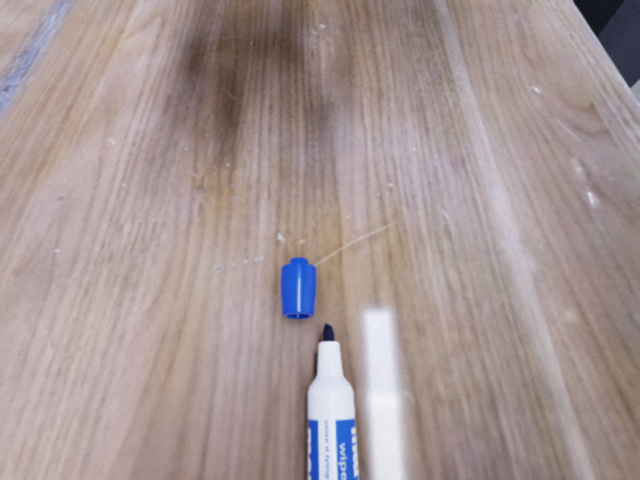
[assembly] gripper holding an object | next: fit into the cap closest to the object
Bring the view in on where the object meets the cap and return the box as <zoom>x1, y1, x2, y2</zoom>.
<zoom>250, 250, 400, 400</zoom>
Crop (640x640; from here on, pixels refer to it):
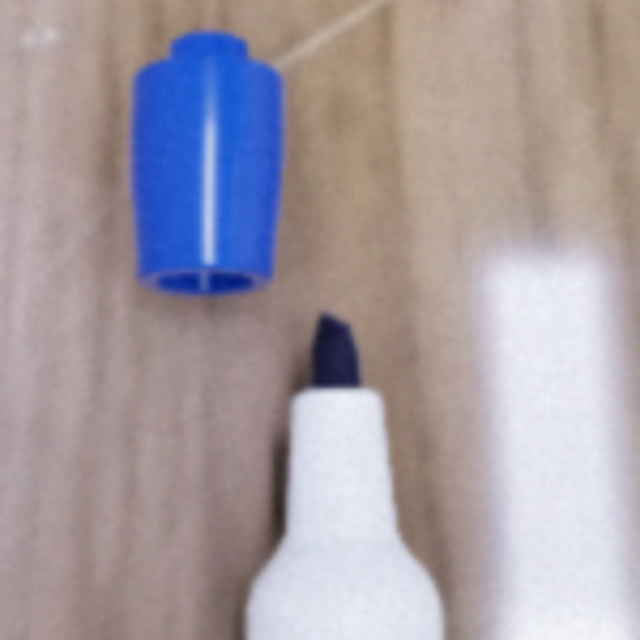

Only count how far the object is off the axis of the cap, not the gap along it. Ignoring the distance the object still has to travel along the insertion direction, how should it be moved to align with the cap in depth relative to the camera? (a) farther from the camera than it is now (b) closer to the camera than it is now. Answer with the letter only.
a
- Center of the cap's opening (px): x=205, y=282
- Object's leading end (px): x=328, y=308
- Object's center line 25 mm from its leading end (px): x=336, y=577
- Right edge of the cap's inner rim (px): x=253, y=282
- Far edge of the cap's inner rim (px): x=207, y=292
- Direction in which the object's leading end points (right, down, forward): [-0.02, -0.89, 0.45]
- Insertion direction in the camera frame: [-0.02, -0.90, 0.44]
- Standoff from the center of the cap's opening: 4.6 mm
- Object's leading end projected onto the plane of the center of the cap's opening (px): x=327, y=263
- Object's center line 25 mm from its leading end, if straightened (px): x=335, y=577
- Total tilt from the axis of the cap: 1°
